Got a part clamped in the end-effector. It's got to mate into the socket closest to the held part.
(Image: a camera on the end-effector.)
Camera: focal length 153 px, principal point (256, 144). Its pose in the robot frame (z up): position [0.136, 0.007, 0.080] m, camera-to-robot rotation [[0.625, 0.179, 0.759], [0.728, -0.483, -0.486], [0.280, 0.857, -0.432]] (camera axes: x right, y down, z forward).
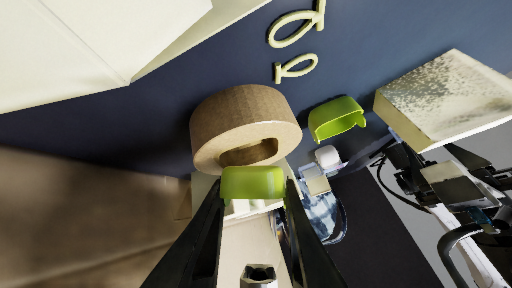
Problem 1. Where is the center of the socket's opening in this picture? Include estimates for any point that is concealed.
(251, 155)
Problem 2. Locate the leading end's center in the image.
(253, 165)
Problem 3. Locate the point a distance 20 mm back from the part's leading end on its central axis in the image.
(254, 192)
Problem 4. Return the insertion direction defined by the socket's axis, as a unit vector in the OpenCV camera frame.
[-0.28, -0.86, 0.43]
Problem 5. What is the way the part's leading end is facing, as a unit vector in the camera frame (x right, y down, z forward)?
[-0.02, -0.98, 0.17]
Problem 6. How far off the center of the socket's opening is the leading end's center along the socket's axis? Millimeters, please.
10.5 mm
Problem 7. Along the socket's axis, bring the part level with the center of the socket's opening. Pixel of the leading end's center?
(250, 153)
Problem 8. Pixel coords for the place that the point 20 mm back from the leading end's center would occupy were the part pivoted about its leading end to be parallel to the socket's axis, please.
(261, 191)
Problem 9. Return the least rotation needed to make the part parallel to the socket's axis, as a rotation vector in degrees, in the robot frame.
[-22, -4, 0]
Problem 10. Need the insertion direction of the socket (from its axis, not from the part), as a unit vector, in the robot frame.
[0.00, 0.00, -1.00]
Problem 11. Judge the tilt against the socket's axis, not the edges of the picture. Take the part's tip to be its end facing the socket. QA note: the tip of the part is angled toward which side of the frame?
Right
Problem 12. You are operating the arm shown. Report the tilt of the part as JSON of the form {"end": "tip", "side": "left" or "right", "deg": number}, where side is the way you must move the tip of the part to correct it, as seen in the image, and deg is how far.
{"end": "tip", "side": "left", "deg": 15.6}
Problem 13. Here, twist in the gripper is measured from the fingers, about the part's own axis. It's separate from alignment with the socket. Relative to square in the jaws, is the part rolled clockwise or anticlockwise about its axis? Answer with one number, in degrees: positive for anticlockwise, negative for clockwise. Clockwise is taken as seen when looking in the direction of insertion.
7.2
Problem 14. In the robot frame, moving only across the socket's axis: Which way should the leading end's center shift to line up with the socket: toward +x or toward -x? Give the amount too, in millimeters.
2.6 mm +x
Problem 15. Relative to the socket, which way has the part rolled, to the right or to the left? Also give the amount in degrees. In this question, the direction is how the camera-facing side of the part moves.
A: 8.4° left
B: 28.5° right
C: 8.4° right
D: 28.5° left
A
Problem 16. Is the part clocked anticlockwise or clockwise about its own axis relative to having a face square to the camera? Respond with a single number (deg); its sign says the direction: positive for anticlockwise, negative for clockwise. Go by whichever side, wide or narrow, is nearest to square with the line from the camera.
12.9
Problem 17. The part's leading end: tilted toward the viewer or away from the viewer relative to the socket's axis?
Toward
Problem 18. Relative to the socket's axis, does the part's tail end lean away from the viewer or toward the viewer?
Away
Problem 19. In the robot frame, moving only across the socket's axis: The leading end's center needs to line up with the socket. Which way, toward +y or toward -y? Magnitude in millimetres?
1.5 mm -y
